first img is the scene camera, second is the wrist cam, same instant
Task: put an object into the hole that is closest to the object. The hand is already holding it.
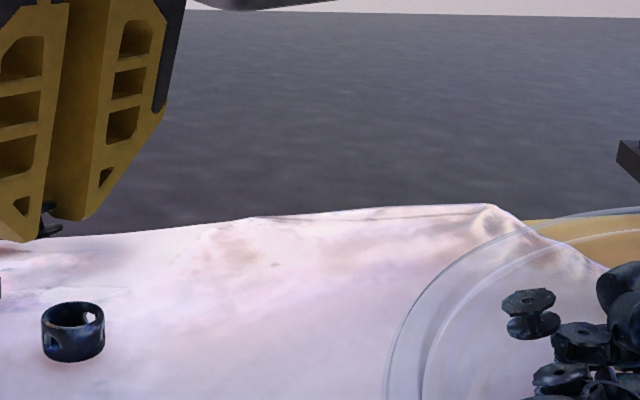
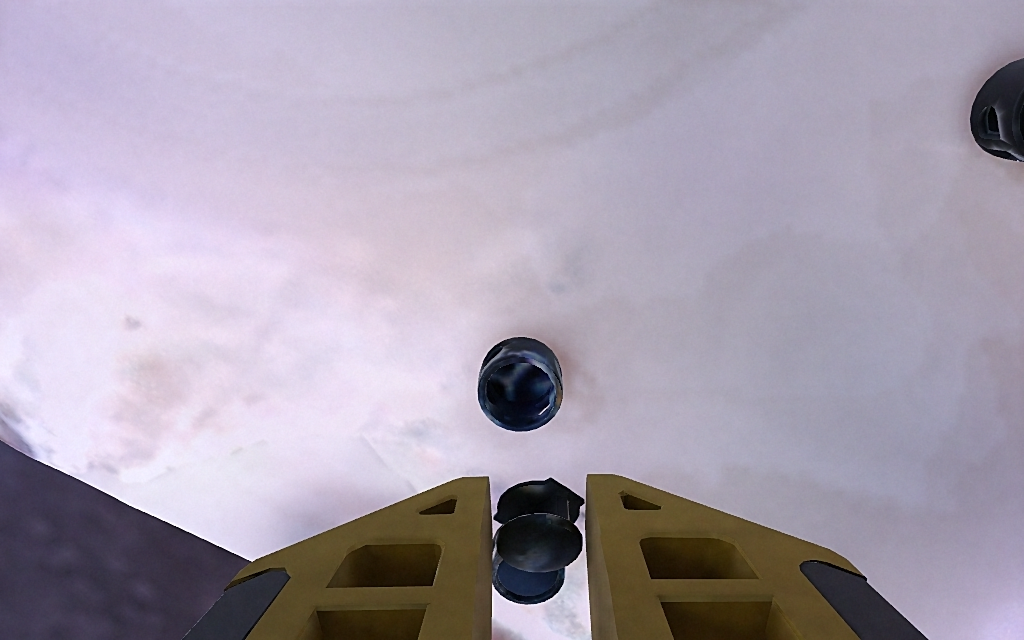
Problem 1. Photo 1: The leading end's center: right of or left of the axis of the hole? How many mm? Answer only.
Left, 7.7 mm
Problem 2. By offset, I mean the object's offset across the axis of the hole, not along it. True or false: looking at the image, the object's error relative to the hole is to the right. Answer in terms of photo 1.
False
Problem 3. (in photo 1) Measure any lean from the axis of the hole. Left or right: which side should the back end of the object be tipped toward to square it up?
Right
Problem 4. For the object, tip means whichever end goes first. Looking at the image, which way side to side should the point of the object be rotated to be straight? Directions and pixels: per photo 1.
Left
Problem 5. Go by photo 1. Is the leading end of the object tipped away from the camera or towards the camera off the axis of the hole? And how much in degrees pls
Towards, 12°
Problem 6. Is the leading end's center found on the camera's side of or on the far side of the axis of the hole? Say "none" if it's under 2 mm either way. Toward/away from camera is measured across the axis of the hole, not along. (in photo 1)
Far side
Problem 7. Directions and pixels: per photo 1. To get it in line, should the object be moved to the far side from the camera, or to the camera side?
To the camera side, 4.5 mm.
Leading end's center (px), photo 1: (37, 234)
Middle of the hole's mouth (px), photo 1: (72, 314)
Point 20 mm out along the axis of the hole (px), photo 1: (69, 246)
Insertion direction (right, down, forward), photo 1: [-0.07, 0.94, 0.35]
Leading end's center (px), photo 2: (538, 506)
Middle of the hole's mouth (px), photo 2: (520, 395)
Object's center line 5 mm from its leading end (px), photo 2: (539, 533)
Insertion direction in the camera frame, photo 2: [0.03, -0.35, 0.94]
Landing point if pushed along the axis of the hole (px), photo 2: (537, 434)
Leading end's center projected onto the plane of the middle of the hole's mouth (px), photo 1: (42, 309)
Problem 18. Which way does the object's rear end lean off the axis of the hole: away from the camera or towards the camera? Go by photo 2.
Away
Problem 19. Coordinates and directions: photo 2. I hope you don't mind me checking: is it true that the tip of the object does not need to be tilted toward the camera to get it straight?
Yes
